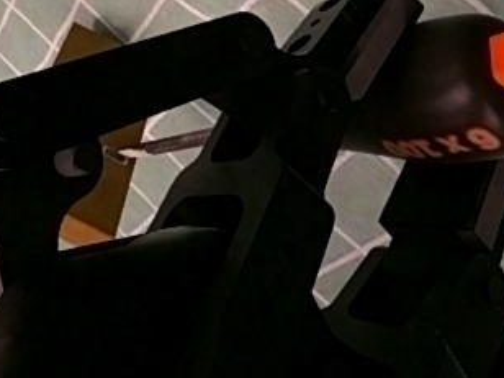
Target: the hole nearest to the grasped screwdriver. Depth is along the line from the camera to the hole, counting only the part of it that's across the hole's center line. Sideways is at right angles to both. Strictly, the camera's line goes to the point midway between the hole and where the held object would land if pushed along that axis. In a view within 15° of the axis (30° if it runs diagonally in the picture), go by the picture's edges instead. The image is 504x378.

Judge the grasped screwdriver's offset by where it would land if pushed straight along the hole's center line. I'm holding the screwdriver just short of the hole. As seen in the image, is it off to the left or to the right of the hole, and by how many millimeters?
To the right, 2.7 mm

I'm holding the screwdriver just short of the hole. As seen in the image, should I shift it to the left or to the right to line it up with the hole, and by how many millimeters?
To the left, 2.7 mm

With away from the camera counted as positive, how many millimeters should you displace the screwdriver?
1.8 mm

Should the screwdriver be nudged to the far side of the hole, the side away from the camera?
Yes

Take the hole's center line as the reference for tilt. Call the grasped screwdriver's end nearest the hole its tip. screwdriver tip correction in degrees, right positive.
17

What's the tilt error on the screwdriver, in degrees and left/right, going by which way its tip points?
17° left

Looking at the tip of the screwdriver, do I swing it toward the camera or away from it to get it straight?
Toward

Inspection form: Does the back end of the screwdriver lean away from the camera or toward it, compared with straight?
The back end leans 15° toward the camera.

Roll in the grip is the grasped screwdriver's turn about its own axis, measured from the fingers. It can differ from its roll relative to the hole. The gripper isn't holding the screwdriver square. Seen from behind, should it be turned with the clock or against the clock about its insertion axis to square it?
It should be turned with the clock.

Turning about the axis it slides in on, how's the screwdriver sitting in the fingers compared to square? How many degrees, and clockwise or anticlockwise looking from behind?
30 degrees anticlockwise

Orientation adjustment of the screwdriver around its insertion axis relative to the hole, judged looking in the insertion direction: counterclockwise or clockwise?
clockwise
